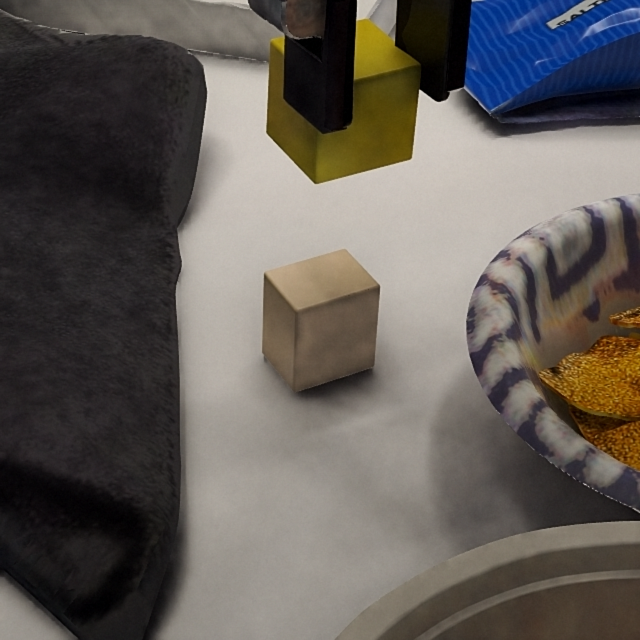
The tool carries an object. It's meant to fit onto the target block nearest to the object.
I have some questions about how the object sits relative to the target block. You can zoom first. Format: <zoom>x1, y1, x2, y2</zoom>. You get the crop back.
<zoom>180, 120, 480, 420</zoom>
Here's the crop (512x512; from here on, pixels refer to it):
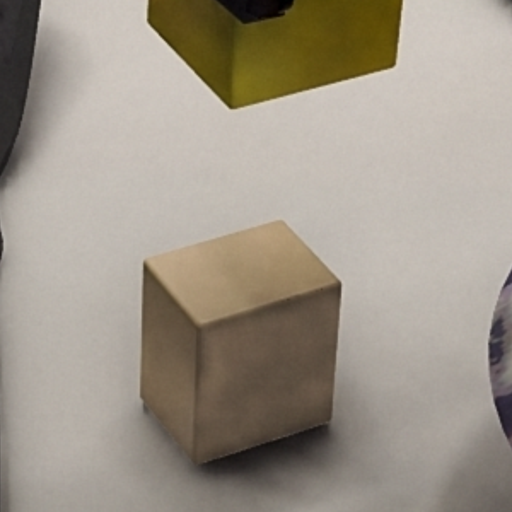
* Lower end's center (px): (270, 46)
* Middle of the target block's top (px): (242, 269)
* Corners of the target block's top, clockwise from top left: (139, 256), (282, 215), (346, 281), (199, 325)
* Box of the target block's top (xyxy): [139, 215, 346, 325]
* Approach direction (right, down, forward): [-0.01, 0.81, 0.59]
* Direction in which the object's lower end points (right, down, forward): [-0.03, 0.80, 0.60]
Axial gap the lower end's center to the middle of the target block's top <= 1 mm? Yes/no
No
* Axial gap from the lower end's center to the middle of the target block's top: 42.8 mm
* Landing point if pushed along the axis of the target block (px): (265, 270)
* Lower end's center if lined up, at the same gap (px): (245, 44)
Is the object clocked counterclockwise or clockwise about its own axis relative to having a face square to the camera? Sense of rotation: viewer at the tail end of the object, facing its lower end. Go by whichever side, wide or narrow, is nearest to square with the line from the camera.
Counterclockwise
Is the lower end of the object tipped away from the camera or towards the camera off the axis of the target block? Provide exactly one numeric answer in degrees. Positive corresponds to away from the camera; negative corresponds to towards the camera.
1
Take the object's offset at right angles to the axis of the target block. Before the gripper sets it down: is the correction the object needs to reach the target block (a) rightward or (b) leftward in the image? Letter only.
b
